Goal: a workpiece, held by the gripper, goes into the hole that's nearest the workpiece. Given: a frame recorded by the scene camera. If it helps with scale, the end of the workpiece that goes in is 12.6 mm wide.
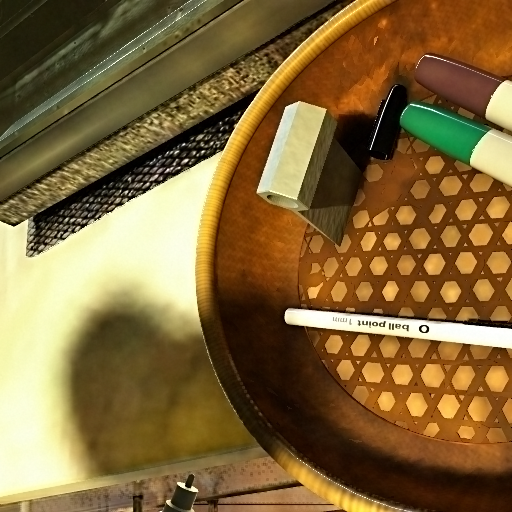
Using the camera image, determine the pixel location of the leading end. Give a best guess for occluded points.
(192, 474)
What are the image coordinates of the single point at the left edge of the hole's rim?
(266, 196)
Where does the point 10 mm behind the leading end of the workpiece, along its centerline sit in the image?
(183, 498)
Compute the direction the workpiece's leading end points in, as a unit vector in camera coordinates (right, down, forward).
[0.36, -0.92, 0.15]
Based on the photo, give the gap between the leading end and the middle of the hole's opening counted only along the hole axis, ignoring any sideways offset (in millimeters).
120 mm
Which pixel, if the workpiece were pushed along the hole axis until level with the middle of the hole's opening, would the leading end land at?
(284, 199)
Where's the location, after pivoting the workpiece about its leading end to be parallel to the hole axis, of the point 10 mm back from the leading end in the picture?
(184, 498)
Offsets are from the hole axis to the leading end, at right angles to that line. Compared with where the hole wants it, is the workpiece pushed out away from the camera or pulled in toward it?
Pulled in
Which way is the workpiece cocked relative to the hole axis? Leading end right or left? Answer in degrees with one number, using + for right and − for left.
3
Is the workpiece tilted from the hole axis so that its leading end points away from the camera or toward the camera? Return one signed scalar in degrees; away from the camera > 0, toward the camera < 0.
0
